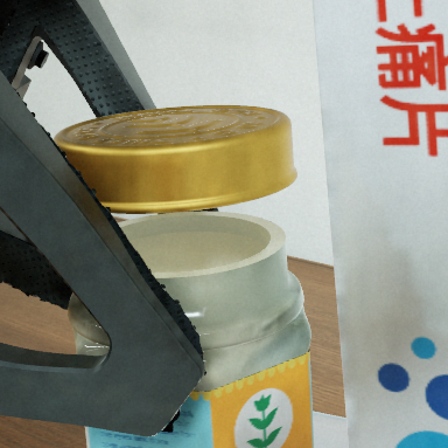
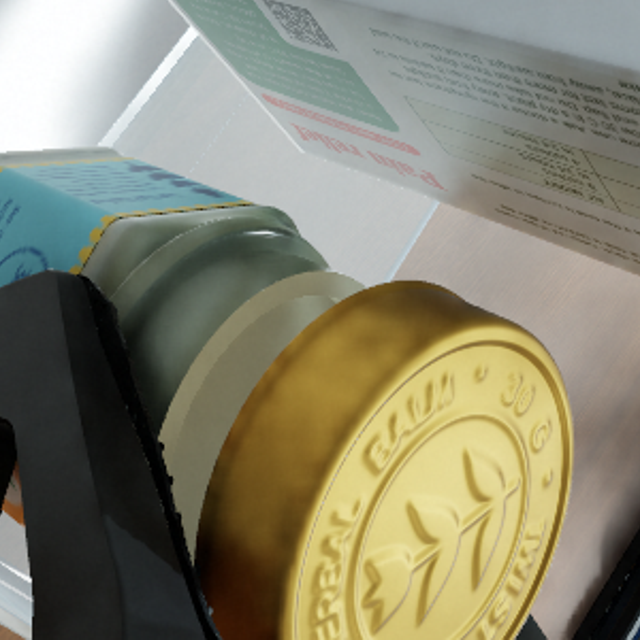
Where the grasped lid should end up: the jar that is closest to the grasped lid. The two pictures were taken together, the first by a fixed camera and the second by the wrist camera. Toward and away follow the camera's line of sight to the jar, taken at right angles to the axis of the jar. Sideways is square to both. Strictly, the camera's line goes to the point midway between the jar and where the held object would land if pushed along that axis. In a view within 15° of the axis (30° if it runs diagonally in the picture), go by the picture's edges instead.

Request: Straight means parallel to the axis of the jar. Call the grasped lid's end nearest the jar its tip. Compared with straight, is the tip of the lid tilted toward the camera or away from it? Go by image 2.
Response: The tip is tilted 3° away from the camera.
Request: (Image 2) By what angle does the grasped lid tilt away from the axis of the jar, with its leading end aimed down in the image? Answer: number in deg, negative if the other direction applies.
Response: -1
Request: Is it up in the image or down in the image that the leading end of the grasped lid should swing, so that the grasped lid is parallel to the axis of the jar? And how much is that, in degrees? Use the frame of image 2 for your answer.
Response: 1 deg down
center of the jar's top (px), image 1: [180, 241]
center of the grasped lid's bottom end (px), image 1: [175, 185]
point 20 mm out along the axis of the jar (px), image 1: [171, 125]
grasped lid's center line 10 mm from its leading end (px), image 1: [170, 126]
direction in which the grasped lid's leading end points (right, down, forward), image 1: [0.09, 0.97, 0.24]
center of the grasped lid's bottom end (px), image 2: [360, 486]
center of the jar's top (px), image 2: [284, 443]
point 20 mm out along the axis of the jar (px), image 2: [447, 535]
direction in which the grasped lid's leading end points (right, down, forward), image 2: [-0.63, -0.15, 0.76]
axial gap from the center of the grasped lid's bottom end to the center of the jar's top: 10 mm
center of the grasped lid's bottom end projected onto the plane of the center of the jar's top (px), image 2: [285, 443]
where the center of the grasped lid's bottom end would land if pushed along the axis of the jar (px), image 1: [179, 242]
